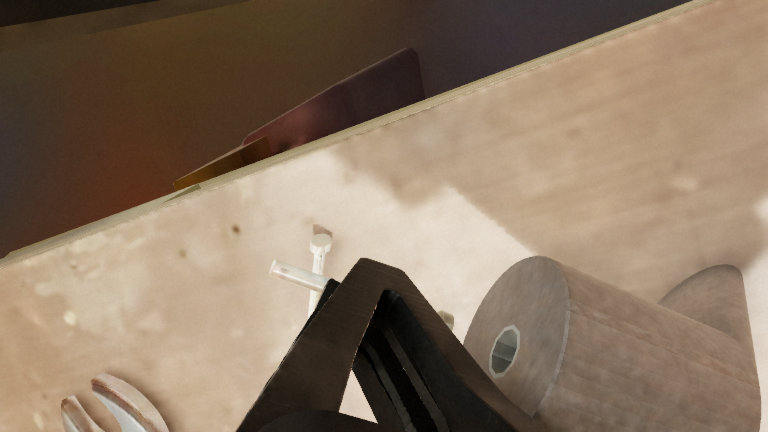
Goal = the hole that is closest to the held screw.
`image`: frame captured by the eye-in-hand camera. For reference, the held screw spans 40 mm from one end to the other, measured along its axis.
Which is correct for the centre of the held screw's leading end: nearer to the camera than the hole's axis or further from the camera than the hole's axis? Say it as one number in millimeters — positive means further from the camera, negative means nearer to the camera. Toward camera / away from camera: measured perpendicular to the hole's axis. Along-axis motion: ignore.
6
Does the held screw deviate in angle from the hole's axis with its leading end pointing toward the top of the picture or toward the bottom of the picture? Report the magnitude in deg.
2° up
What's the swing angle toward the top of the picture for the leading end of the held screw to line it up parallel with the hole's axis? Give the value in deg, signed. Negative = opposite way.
-2
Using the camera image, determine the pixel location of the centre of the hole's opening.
[504, 351]
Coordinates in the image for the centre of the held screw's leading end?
[447, 328]
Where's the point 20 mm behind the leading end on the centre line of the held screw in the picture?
[363, 298]
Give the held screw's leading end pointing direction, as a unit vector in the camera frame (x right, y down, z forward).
[0.91, 0.35, 0.25]
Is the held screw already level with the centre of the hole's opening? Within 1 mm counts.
No
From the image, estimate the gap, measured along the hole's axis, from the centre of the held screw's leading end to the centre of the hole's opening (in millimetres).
11
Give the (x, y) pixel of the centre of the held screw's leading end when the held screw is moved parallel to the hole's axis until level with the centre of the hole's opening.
[493, 345]
